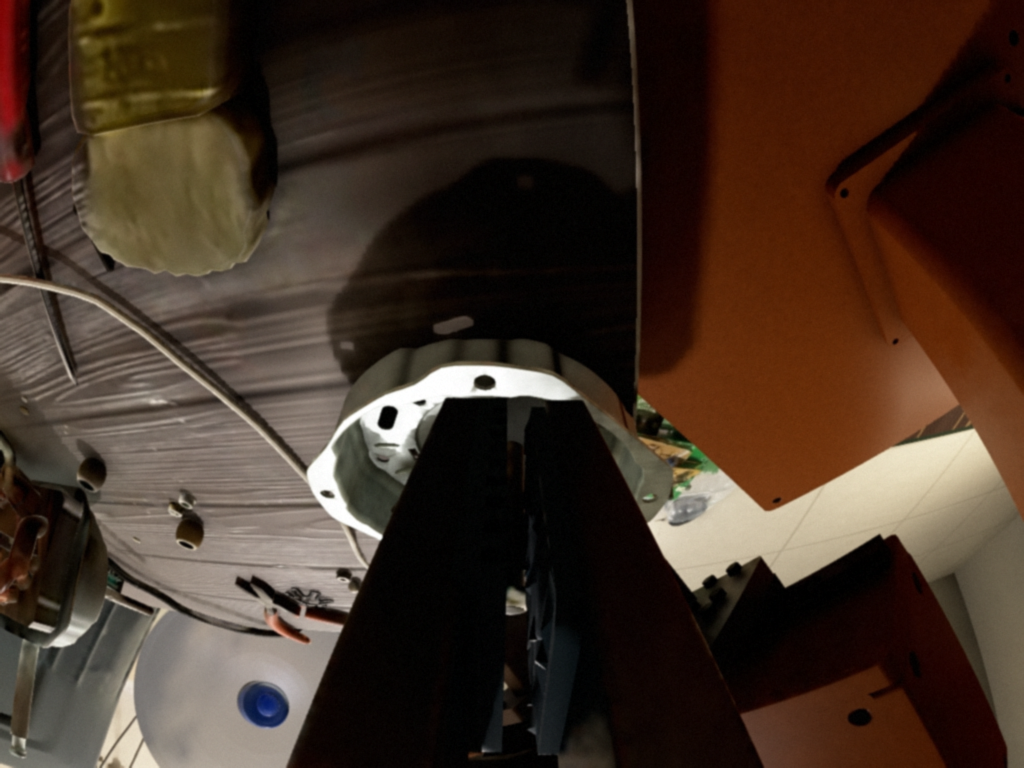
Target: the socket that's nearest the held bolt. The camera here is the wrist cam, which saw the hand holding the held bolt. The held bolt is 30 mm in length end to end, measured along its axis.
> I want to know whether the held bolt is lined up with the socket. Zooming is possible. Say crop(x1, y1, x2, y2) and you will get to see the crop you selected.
crop(340, 350, 640, 650)
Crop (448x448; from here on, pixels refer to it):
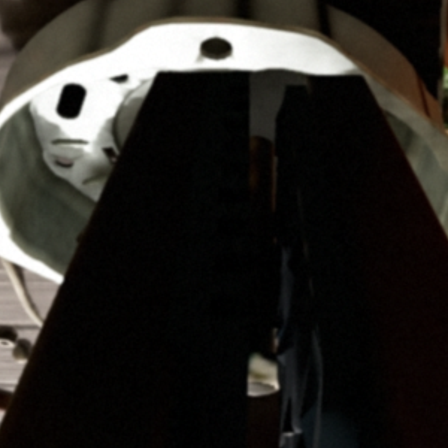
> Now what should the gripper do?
Shift the held bolt 5 mm to the left and 2 mm away from the viewer. Then guide it straight in.
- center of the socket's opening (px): (216, 48)
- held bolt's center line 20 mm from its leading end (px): (255, 296)
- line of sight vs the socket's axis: 46 degrees
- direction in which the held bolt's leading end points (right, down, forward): [0.01, -0.72, 0.69]
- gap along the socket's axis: 17 mm
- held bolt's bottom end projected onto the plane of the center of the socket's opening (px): (255, 39)
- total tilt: 1 degree
